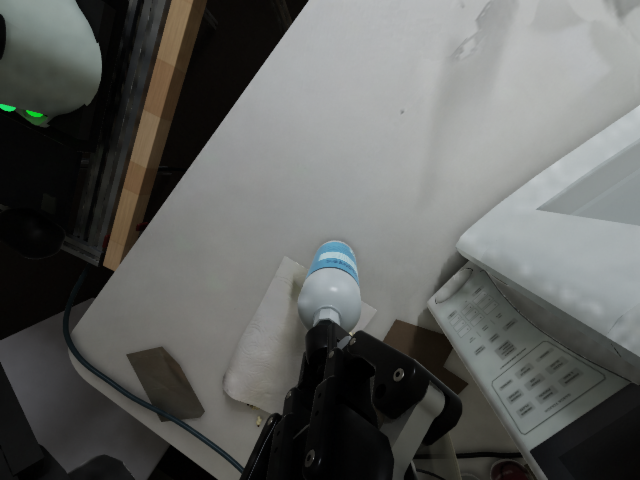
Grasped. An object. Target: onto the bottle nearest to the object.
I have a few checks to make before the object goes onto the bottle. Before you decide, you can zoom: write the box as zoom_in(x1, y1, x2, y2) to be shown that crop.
zoom_in(270, 280, 370, 380)
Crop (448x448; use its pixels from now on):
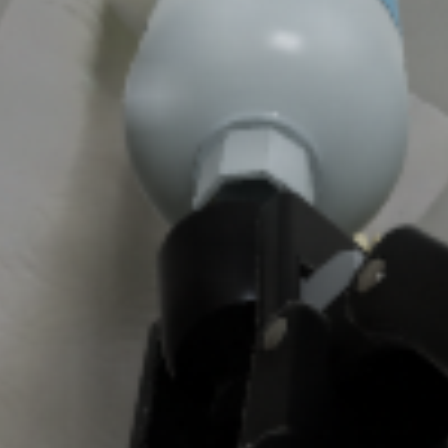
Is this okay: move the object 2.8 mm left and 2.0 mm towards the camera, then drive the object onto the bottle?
No. That move goes the wrong way. Swing the object's tail end 14 degrees left and 7 degrees towards the camera, pivoting on its leading end. Move the object 2.8 mm right and 2.0 mm towards the camera. Then push it straight on.
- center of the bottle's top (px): (251, 223)
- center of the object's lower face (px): (231, 258)
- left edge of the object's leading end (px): (154, 259)
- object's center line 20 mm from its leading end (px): (247, 347)
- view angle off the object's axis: 43 degrees
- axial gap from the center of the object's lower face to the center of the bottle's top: 8.7 mm
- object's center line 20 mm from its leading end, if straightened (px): (220, 333)
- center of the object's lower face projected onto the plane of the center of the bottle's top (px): (235, 230)
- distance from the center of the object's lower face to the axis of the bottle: 3.4 mm
